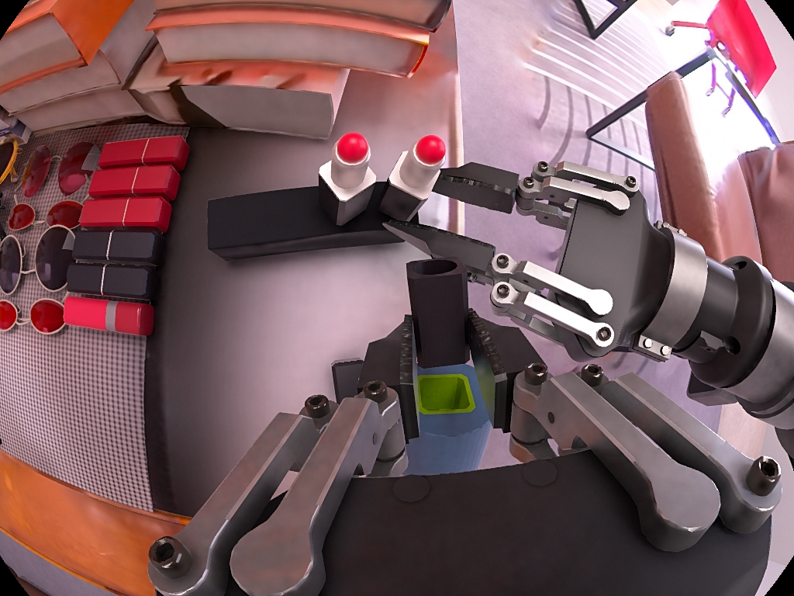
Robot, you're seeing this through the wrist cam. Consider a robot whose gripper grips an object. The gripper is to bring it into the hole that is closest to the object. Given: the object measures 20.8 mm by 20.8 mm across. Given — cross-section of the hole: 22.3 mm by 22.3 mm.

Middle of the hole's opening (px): (443, 392)
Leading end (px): (442, 355)
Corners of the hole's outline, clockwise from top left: (418, 378), (462, 376), (471, 408), (422, 410)
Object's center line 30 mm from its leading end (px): (436, 289)
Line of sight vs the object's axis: 56.0°
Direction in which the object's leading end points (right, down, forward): [0.13, 0.91, 0.39]
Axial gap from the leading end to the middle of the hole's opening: 25.8 mm
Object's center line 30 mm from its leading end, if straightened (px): (447, 290)
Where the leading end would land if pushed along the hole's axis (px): (437, 399)
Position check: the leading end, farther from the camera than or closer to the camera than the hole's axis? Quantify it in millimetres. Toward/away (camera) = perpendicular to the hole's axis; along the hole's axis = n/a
Closer, 4.8 mm
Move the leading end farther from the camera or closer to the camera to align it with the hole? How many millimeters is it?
Farther, 4.8 mm
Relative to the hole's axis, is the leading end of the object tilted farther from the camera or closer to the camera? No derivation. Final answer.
Closer
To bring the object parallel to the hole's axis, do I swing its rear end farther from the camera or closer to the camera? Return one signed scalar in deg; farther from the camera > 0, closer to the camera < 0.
-2.6
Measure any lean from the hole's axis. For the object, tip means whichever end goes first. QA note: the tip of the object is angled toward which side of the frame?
Right
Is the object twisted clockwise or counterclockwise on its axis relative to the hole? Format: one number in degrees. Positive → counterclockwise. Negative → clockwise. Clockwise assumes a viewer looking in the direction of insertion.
-1.0
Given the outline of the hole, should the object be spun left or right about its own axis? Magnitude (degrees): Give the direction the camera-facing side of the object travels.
Right, 1.0°
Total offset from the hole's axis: 5.4 mm
